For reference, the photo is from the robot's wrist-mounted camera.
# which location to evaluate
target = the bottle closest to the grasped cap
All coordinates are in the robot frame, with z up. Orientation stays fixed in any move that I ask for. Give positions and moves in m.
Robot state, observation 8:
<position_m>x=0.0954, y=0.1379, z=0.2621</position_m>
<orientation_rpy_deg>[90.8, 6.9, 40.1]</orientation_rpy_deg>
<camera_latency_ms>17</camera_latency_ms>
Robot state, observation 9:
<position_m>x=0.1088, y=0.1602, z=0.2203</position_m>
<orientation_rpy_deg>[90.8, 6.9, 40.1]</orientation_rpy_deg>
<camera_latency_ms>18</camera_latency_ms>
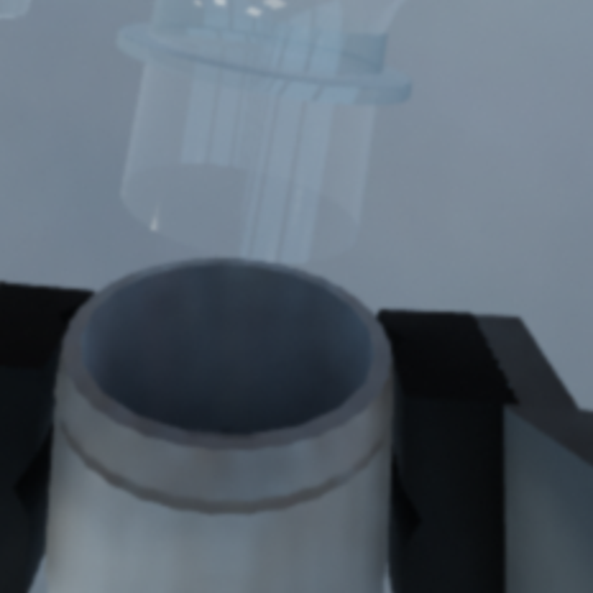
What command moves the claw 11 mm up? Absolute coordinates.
x=0.1088, y=0.1602, z=0.2313
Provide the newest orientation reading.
[90.8, 6.9, 40.1]
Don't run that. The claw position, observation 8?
x=0.0954, y=0.1379, z=0.2621
